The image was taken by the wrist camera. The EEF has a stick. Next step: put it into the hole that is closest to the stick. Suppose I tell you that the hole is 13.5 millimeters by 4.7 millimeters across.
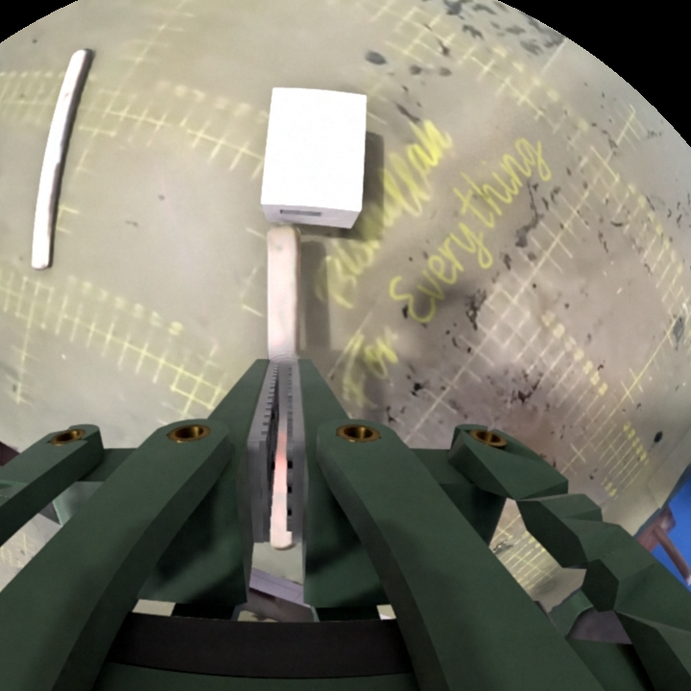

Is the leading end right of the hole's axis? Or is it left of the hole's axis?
Left
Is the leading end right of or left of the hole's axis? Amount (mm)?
5.2 mm left
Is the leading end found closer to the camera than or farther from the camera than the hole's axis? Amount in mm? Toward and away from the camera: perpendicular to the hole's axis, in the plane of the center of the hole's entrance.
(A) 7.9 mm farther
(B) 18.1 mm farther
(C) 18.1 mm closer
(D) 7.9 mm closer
A
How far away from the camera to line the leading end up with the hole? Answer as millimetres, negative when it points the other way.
-7.9
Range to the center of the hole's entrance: 12.3 cm
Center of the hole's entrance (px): (301, 212)
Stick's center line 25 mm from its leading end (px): (283, 293)
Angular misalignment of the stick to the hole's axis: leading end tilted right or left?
Left
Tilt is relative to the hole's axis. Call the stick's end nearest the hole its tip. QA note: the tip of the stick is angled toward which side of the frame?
Left
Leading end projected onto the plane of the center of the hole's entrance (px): (284, 218)
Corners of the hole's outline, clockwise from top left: (279, 209), (323, 212), (322, 216), (280, 213)
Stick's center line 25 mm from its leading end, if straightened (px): (278, 293)
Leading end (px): (284, 224)
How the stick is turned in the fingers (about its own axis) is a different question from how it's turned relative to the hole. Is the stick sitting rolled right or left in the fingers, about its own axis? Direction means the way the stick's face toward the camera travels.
Right
